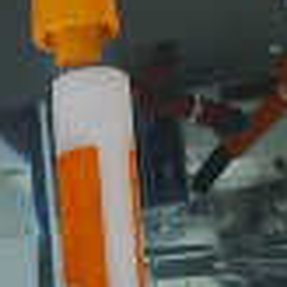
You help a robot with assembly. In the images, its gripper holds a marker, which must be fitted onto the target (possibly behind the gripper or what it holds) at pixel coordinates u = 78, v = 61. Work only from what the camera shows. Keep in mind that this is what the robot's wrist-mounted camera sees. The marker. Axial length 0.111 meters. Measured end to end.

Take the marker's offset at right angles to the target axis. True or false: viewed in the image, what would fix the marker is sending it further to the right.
False

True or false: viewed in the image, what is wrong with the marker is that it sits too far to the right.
True

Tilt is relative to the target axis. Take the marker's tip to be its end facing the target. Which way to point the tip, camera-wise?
Toward the camera.

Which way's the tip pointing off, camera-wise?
Away from the camera.

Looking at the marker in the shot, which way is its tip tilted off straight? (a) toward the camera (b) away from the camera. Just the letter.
b
